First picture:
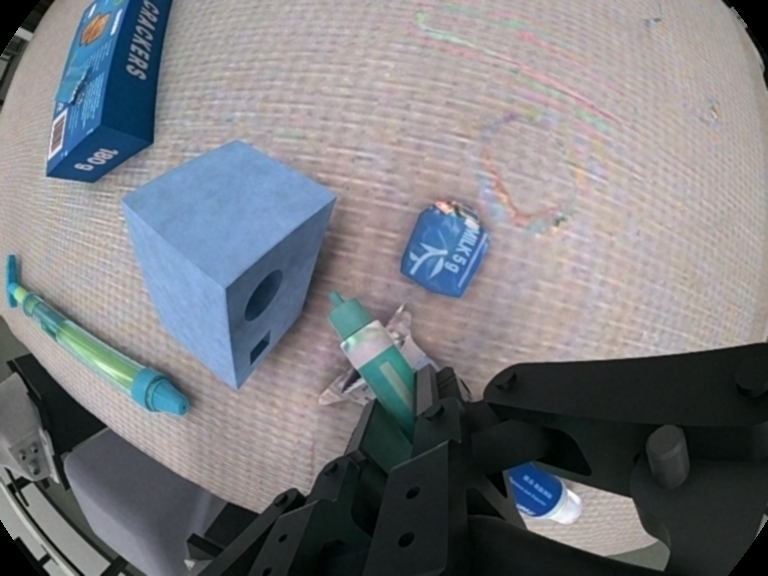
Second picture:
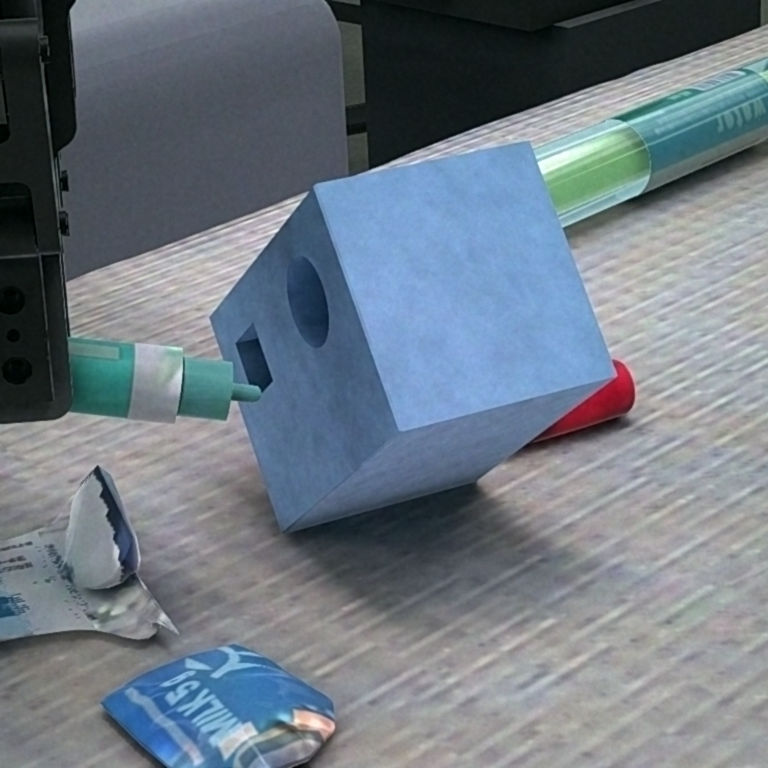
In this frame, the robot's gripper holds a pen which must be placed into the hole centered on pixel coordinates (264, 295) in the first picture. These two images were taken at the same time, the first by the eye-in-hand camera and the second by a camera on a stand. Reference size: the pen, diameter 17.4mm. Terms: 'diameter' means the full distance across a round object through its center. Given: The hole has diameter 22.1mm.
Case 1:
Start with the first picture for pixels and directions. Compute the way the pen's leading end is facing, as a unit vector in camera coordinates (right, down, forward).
[-0.57, -0.80, 0.18]

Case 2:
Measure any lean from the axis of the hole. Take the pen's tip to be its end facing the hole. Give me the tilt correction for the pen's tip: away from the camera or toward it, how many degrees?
Toward the camera, 6°

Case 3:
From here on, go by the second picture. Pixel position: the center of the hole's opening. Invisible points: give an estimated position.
(307, 301)

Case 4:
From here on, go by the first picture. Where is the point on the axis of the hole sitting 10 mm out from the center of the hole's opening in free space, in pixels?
(286, 311)

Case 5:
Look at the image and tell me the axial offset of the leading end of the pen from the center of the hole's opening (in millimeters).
18.0

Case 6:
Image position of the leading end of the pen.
(331, 291)

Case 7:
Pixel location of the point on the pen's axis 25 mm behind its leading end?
(368, 345)

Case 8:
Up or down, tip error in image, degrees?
Up 23°

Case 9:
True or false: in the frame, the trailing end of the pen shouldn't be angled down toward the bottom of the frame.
True

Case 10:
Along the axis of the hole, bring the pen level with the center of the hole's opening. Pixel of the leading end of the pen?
(294, 267)

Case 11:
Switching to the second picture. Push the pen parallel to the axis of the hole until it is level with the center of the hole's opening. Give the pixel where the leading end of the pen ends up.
(332, 377)

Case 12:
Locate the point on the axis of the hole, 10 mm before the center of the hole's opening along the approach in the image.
(268, 310)

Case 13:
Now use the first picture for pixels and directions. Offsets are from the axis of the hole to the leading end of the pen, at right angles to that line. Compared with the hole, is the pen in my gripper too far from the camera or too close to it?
It's too far from the camera.

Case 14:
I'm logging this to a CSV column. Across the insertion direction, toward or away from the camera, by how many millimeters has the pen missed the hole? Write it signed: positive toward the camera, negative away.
-11.1

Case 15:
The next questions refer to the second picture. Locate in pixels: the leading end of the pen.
(261, 395)

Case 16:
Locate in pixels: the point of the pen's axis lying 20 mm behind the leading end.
(174, 385)

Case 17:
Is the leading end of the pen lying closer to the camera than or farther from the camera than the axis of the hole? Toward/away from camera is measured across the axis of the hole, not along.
Closer

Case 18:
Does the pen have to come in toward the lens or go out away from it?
out
